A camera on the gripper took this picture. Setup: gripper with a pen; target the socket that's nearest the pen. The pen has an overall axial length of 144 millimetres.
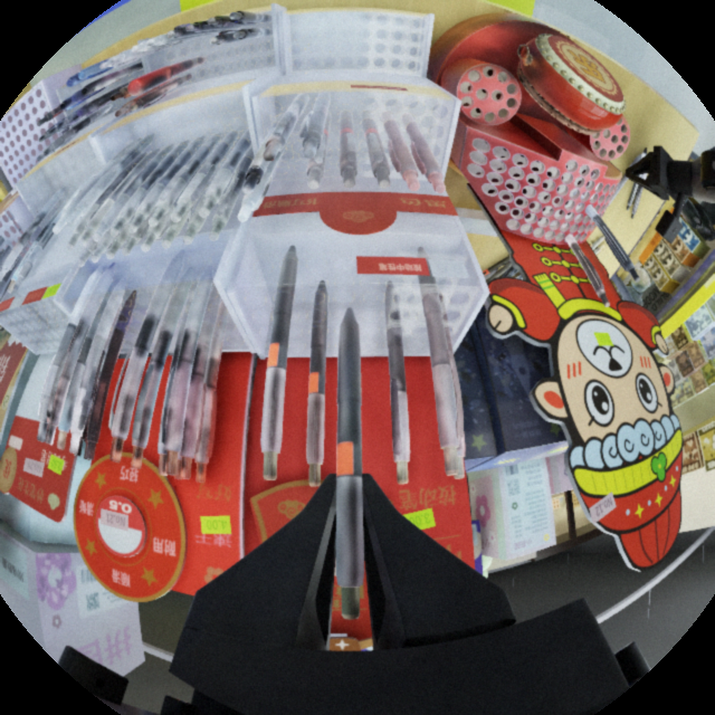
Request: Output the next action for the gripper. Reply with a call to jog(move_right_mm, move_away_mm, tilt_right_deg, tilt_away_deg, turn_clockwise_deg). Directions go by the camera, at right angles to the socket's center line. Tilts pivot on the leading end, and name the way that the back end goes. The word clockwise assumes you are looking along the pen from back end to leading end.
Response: jog(-3.1, 1.5, 1, 7, 0)
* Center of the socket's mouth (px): [343, 298]
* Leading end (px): [349, 308]
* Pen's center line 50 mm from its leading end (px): [349, 388]
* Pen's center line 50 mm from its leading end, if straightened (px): [351, 394]
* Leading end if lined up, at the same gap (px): [343, 310]
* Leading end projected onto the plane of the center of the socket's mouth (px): [349, 296]
